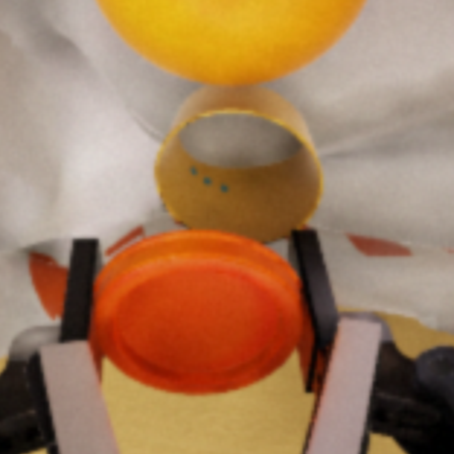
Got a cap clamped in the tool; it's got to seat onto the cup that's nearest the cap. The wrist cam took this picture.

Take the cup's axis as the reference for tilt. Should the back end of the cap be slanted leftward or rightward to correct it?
It should be slanted leftward.
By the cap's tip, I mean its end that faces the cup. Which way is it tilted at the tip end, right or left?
left
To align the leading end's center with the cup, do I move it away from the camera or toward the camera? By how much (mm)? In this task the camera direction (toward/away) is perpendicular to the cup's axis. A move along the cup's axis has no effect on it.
Toward, 15.6 mm
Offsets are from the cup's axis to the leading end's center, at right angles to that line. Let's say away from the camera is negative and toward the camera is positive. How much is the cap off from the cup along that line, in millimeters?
-15.6 mm
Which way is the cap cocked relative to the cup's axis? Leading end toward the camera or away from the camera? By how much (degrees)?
Away, 2 deg
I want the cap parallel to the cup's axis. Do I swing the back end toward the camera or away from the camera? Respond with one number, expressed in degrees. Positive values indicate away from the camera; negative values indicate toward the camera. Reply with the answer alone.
2
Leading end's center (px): x=198, y=309
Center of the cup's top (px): x=238, y=182
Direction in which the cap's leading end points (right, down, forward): [-0.04, -0.62, 0.79]
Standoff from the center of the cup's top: 33.8 mm
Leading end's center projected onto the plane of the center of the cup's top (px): x=210, y=224
